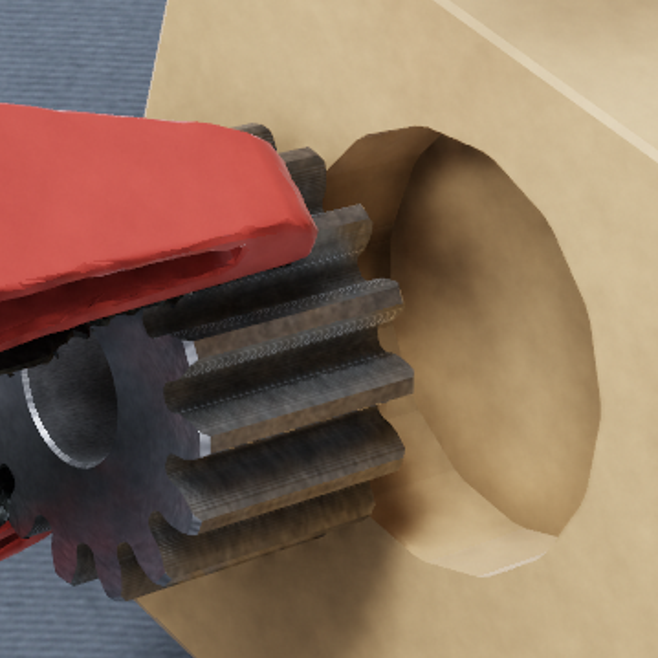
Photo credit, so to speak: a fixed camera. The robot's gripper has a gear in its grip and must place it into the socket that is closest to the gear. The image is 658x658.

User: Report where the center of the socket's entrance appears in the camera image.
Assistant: [437, 353]

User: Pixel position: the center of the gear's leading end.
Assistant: [279, 330]

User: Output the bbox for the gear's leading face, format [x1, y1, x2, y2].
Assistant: [154, 123, 417, 532]

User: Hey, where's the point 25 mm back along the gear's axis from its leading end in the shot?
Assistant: [72, 386]

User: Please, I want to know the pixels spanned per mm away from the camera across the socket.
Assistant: 6.7

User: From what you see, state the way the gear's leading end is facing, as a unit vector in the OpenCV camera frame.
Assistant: [0.74, -0.20, 0.64]

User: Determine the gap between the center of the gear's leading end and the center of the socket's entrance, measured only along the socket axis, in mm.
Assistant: 2 mm

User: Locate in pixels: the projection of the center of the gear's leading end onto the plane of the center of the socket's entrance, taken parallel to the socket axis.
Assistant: [298, 325]

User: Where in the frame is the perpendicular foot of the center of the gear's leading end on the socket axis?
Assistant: [418, 358]

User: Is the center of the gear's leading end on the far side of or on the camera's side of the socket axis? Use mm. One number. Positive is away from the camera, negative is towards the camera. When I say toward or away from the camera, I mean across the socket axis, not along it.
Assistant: 20

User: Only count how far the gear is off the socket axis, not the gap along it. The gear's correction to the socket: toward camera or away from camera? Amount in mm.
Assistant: Toward camera, 20 mm.

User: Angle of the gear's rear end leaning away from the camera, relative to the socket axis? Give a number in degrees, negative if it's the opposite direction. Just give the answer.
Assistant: 1

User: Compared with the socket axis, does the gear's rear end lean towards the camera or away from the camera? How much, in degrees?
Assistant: away, 1°

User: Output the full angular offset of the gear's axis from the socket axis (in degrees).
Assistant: 1°
